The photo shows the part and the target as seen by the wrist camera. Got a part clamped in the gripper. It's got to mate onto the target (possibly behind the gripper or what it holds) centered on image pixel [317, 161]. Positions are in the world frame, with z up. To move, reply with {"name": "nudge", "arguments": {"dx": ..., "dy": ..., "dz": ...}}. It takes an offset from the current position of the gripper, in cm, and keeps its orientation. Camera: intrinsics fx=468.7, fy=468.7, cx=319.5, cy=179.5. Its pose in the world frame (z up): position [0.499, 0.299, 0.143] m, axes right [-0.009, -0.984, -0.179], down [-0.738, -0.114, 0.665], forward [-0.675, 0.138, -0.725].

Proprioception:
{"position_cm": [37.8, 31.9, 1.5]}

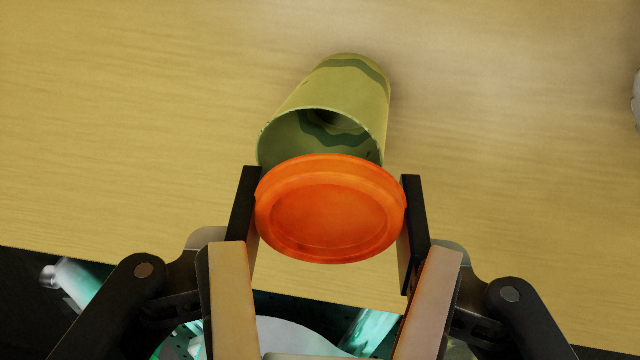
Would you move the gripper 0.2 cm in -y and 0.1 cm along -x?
{"name": "nudge", "arguments": {"dx": -0.1, "dy": -0.2, "dz": 0.0}}
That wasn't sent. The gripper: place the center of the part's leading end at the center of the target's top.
{"name": "nudge", "arguments": {"dx": 1.0, "dy": 0.6, "dz": -1.2}}
